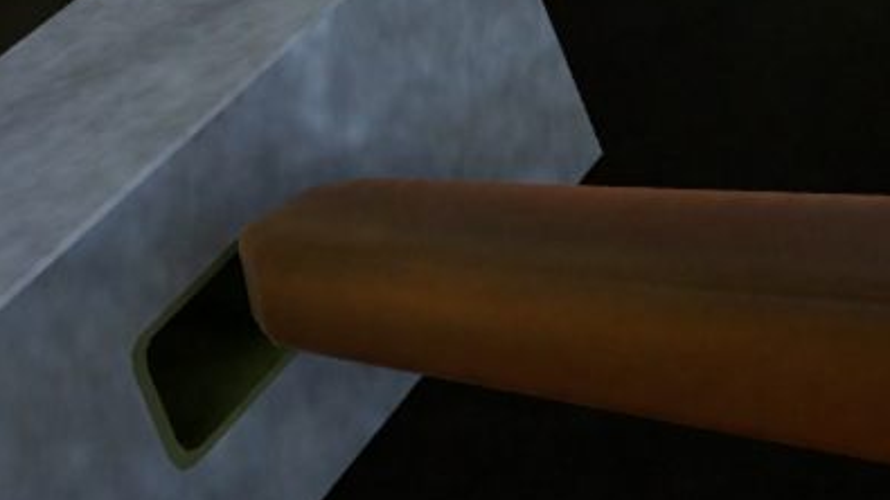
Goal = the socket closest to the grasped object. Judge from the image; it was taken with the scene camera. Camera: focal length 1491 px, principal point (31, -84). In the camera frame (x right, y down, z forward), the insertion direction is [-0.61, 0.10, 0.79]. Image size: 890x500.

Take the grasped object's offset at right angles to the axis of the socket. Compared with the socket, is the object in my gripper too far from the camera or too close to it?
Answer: It's too close to the camera.
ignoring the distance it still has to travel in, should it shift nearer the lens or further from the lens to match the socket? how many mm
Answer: further from the lens, 2.5 mm
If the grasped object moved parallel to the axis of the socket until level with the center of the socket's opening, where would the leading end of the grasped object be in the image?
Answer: (206, 246)
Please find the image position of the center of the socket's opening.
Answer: (225, 341)
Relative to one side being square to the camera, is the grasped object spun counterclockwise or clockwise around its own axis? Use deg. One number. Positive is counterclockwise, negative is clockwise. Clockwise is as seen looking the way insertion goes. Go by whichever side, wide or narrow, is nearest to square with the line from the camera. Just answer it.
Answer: 29
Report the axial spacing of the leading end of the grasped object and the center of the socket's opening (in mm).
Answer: 6.1 mm
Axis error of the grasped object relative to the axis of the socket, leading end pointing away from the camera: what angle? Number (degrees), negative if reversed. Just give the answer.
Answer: -1
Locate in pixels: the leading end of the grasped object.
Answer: (278, 253)
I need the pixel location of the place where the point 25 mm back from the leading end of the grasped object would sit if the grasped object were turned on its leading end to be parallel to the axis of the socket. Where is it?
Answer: (676, 296)
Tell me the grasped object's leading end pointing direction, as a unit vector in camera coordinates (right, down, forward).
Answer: [-0.62, 0.08, 0.78]
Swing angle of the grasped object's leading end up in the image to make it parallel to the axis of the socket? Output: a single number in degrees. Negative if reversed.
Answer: -1
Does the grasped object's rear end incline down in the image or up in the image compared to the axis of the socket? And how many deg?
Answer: Down, 1 degree
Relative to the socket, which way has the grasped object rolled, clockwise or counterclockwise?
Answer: Clockwise
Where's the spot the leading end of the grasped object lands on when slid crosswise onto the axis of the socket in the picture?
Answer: (298, 353)
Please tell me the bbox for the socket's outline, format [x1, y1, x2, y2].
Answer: [146, 239, 297, 451]
